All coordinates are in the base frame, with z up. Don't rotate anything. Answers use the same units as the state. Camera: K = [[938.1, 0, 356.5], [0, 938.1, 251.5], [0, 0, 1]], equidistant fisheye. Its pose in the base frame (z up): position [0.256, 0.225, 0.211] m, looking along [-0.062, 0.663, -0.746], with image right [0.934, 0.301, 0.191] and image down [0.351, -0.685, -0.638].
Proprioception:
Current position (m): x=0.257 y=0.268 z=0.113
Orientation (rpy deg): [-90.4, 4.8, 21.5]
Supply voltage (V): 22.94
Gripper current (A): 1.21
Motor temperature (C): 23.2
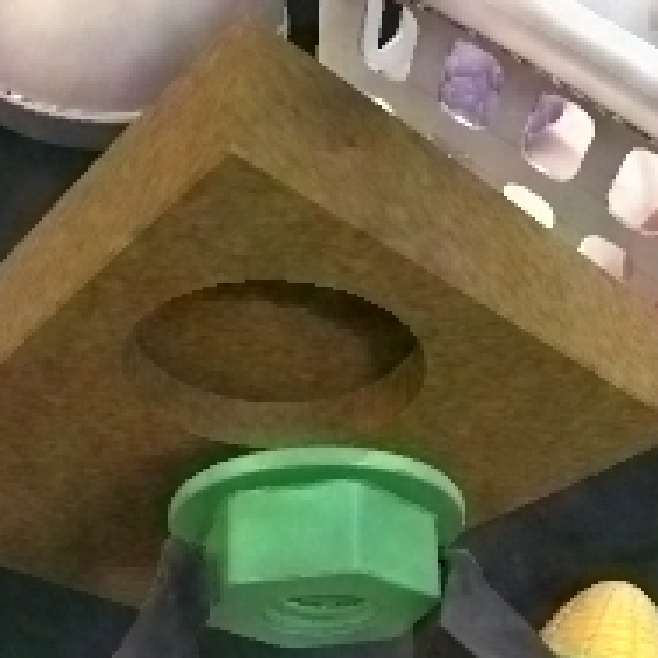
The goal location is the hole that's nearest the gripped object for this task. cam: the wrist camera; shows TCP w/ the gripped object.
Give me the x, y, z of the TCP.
x=0.257 y=0.268 z=0.113
